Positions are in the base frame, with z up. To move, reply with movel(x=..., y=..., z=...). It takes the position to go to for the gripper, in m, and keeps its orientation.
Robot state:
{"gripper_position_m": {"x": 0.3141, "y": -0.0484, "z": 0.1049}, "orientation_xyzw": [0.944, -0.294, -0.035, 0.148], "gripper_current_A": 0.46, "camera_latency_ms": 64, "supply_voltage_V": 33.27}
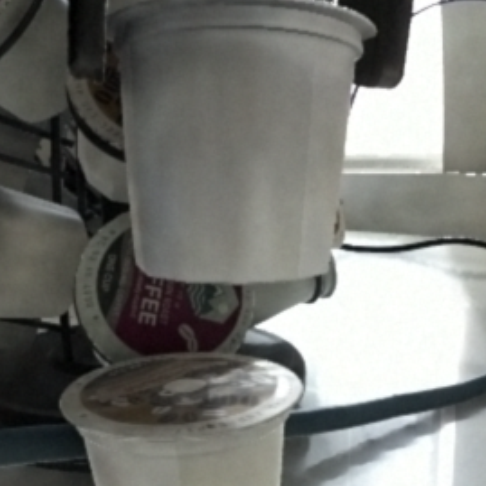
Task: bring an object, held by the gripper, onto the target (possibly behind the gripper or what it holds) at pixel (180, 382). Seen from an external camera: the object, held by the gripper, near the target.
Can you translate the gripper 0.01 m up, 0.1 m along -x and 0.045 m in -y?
movel(x=0.2141, y=-0.0934, z=0.1149)
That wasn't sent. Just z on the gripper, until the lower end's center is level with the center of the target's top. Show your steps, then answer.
Now at {"x": 0.3141, "y": -0.0484, "z": 0.1049}
Move by {"x": 0.0000, "y": 0.0000, "z": -0.0244}
x: 0.3141 + 0.0000 = 0.3141
y: -0.0484 + 0.0000 = -0.0484
z: 0.1049 - 0.0244 = 0.0805
So: movel(x=0.3141, y=-0.0484, z=0.0805)
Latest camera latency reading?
64 ms
